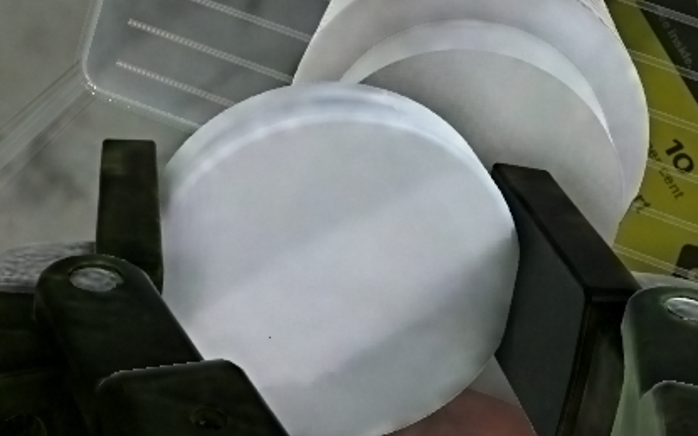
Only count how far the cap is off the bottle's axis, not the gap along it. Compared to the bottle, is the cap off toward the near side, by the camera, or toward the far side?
Toward the far side, 7 mm.
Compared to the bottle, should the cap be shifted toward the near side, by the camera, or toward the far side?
Toward the near side, 7 mm.
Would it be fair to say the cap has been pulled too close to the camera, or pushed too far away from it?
pushed
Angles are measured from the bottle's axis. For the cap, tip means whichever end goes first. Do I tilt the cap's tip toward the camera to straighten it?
No.
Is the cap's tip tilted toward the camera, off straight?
Yes.
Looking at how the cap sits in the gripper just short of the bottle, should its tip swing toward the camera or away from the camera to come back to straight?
Its tip should swing 3° away from the camera.
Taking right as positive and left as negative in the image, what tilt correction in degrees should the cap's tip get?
15°
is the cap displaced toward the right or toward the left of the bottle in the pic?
toward the left
